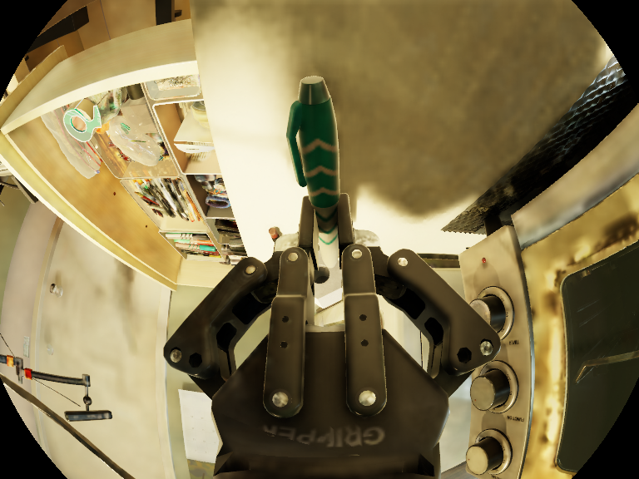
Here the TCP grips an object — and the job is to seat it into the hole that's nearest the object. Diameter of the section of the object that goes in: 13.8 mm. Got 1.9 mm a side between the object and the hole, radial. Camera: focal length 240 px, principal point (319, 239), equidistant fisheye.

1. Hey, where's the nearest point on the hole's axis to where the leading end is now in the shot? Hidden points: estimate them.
(317, 268)
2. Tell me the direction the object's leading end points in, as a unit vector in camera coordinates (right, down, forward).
[0.08, 0.49, 0.87]
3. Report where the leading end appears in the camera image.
(330, 263)
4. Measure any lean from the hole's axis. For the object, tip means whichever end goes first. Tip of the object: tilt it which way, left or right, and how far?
2° to the right
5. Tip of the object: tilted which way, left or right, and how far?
2° to the left
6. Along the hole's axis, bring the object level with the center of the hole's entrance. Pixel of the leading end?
(331, 269)
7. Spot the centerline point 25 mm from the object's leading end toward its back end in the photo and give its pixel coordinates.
(329, 249)
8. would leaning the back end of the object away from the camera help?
no
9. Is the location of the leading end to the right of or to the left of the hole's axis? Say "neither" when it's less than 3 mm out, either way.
Right
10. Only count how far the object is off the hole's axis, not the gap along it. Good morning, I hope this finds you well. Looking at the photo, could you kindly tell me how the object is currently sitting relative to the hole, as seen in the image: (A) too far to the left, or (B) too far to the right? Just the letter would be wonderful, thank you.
B
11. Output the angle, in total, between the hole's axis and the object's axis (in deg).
6
